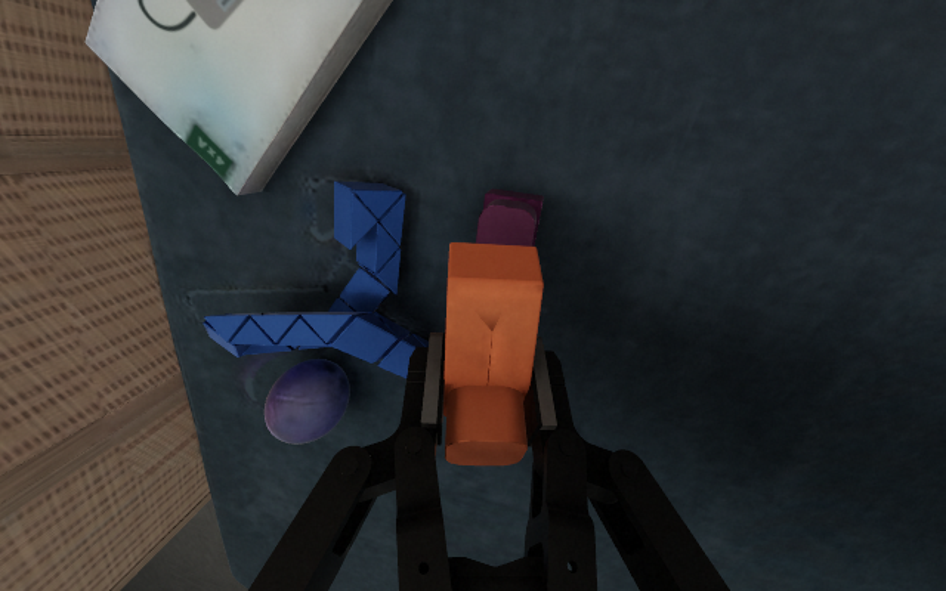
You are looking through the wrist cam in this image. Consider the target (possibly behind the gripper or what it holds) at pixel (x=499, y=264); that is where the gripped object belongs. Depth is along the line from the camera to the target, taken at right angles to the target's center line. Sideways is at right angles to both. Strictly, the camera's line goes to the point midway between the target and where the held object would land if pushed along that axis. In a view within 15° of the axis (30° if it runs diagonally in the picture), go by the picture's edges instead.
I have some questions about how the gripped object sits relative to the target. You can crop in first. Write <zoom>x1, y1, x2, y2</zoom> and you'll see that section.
<zoom>350, 150, 690, 490</zoom>
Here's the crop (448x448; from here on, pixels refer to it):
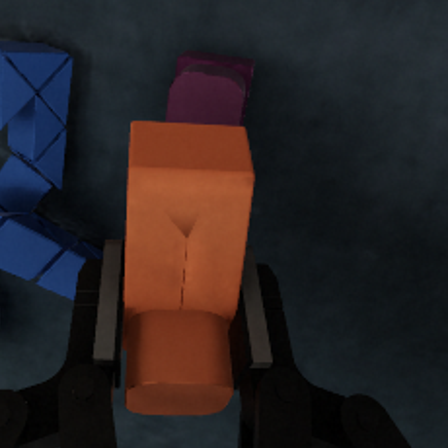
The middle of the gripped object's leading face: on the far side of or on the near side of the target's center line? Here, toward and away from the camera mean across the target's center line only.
Far side
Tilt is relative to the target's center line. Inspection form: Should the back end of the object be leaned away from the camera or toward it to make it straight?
The back end should be leaned 20° toward the camera.
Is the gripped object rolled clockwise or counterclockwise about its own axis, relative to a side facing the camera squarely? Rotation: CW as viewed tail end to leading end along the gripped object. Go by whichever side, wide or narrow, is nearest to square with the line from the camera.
Clockwise
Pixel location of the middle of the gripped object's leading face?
(177,198)
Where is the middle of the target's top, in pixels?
(197,150)
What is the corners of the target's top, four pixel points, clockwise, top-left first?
(170,68), (248,79), (220,223), (154,210)
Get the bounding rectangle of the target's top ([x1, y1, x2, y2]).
[154, 68, 248, 223]
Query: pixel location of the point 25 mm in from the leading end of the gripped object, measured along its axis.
(179,266)
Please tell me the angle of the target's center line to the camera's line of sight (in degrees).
21
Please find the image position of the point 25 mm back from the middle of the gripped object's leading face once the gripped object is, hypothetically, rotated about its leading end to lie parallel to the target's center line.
(160,237)
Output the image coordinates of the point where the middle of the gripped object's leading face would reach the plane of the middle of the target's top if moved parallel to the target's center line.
(196,155)
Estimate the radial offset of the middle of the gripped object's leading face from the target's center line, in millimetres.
2
